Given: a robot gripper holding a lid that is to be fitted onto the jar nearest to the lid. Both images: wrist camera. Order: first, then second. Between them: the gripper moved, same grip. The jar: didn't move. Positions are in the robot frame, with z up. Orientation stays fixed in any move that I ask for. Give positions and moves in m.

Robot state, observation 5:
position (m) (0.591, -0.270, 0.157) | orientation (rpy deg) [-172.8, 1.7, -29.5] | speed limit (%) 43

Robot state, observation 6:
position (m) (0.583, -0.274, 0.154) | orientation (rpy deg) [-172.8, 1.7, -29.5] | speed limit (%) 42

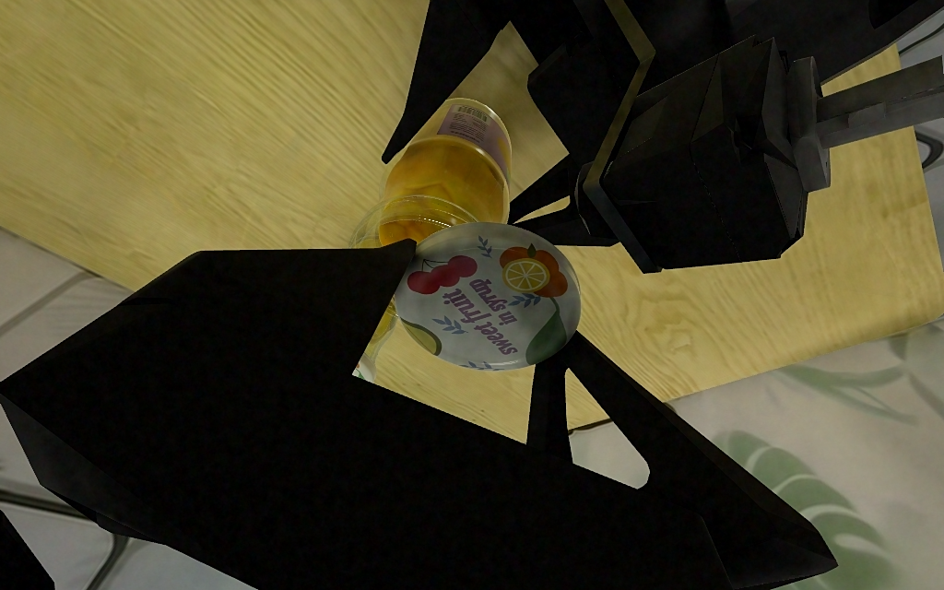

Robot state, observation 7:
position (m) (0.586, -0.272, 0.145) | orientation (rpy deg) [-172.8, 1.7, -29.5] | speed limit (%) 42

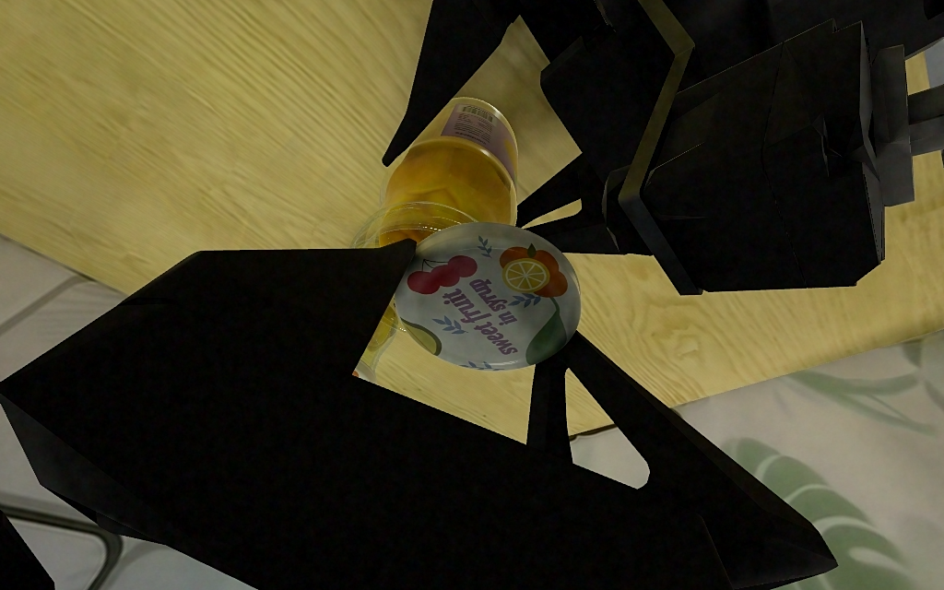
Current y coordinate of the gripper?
-0.272 m
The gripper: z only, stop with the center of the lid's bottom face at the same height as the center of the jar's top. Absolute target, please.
(0.586, -0.272, 0.143)
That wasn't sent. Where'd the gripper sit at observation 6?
(0.583, -0.274, 0.154)
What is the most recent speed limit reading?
42%
